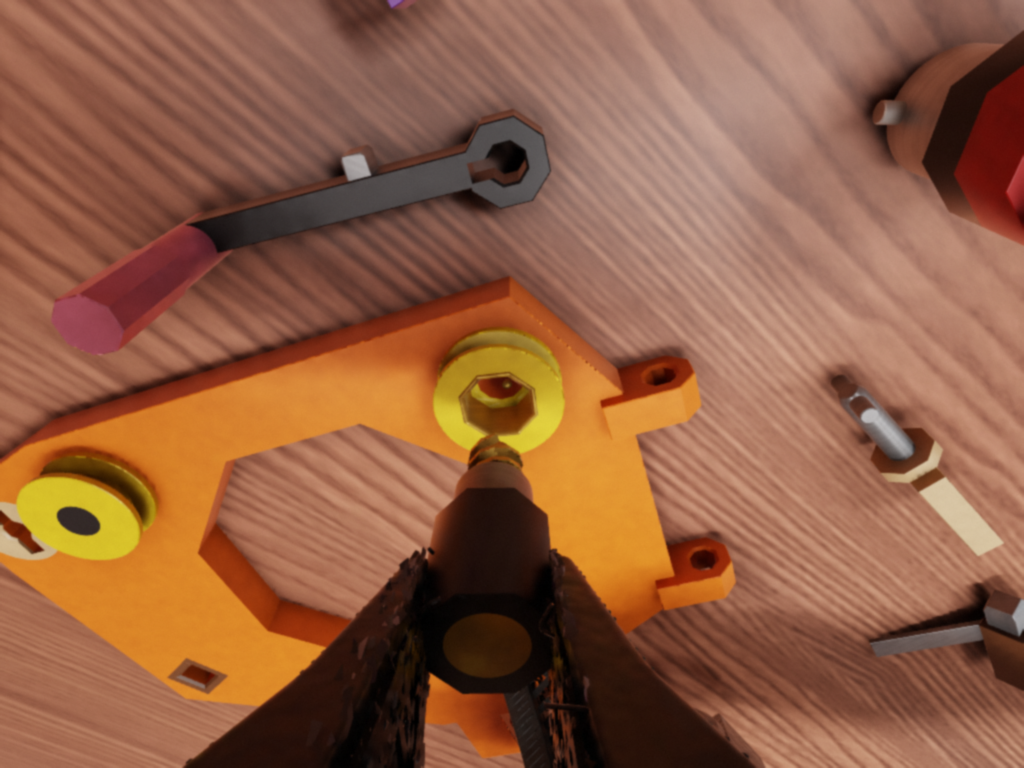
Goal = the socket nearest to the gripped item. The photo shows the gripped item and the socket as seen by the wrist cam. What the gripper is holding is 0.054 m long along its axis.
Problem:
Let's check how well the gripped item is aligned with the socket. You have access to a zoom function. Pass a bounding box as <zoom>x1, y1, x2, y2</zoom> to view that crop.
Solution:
<zoom>370, 340, 680, 650</zoom>
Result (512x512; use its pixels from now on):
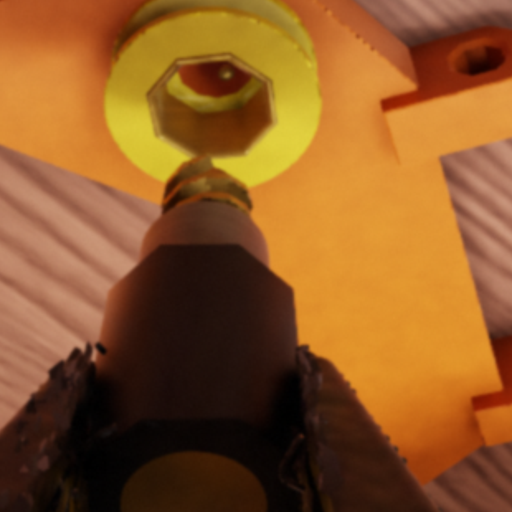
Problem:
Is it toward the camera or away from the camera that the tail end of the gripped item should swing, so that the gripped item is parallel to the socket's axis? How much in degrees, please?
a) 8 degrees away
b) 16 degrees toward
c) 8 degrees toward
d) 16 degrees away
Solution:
a
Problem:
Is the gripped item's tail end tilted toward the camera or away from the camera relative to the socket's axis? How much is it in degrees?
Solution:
toward, 8 degrees
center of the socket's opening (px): (212, 110)
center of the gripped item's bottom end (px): (207, 190)
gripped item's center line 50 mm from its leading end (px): (195, 475)
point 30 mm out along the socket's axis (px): (207, 241)
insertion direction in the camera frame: [0.00, -0.53, 0.85]
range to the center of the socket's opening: 15.0 cm
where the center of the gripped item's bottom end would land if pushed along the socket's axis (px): (210, 111)
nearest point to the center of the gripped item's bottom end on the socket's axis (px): (209, 188)
